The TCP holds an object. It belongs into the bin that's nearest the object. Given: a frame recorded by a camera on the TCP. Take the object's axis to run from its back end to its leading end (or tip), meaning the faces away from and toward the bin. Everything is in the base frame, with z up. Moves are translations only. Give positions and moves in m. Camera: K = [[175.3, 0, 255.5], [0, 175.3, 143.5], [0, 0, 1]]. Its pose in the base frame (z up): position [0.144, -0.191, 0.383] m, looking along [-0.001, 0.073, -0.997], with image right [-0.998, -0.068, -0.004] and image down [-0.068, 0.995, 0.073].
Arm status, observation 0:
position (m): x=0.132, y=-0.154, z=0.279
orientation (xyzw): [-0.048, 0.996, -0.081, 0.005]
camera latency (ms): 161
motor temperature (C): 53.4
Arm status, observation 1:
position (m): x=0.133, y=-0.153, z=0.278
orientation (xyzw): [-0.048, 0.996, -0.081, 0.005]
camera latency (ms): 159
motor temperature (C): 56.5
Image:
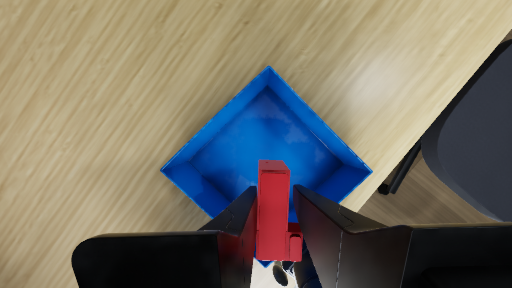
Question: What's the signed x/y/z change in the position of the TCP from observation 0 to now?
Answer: x=0.001, y=0.001, z=-0.001
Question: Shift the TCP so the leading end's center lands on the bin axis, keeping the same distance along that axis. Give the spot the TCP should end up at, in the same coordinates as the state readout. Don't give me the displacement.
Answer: x=0.135, y=-0.167, z=0.278
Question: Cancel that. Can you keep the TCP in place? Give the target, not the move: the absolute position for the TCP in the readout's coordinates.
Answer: x=0.133, y=-0.153, z=0.278
